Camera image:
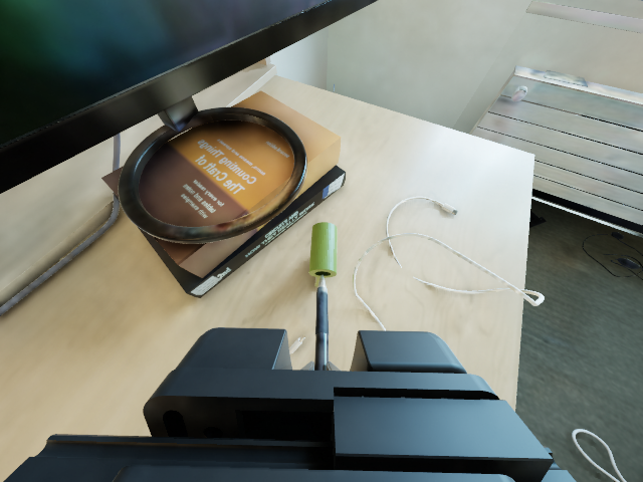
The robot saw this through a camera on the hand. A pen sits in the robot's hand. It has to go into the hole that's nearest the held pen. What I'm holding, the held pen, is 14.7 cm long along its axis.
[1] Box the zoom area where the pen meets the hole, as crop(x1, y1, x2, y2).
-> crop(270, 230, 380, 340)
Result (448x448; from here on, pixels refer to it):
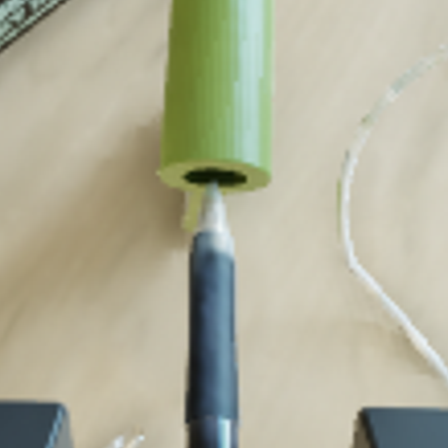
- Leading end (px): [211, 185]
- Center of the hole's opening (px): [215, 178]
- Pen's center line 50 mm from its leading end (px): [208, 387]
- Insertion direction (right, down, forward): [0.04, -0.90, 0.44]
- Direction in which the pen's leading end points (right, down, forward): [0.02, -0.68, 0.73]
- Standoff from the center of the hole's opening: 2 mm
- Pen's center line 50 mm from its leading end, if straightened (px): [201, 409]
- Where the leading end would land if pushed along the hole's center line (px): [212, 178]
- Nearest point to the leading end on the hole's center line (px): [214, 185]
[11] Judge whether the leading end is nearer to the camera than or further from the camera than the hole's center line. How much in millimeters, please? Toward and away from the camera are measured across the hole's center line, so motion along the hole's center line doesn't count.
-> Unclear from this view: probably between 3 mm nearer and 12 mm further. I'd look again from closer, or from another side.
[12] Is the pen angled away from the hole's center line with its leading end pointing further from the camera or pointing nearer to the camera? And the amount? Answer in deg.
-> Further, 21.0 degrees
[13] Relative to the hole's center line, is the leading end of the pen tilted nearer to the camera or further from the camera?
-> Further
